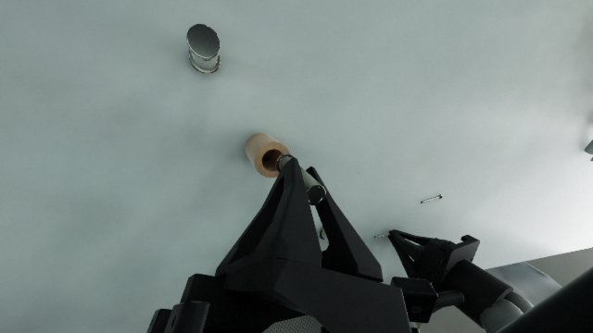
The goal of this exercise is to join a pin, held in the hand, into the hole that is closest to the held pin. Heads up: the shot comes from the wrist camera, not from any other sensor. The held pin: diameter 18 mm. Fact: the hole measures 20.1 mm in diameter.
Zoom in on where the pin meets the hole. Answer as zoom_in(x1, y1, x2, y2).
zoom_in(240, 120, 350, 230)
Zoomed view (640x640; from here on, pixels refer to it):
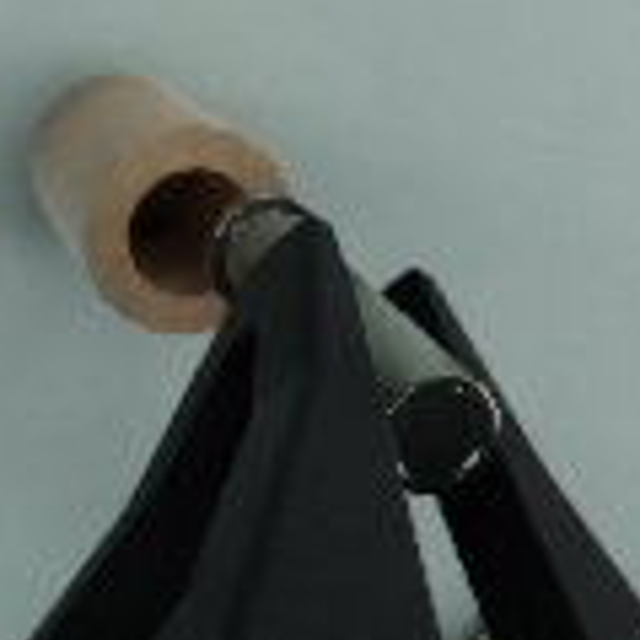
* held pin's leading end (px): (264, 251)
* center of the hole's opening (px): (193, 233)
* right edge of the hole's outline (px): (257, 226)
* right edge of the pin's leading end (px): (324, 245)
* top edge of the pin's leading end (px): (263, 190)
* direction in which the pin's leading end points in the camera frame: [-0.32, -0.30, 0.90]
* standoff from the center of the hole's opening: 13 mm
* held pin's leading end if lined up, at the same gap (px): (218, 258)
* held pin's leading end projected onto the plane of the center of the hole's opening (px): (237, 227)
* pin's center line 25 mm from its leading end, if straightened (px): (330, 309)
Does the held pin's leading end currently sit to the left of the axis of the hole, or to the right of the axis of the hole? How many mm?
7 mm right
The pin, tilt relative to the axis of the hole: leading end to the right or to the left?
right
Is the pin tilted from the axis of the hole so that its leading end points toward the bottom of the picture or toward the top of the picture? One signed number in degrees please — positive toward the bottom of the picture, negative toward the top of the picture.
1
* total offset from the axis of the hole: 7 mm
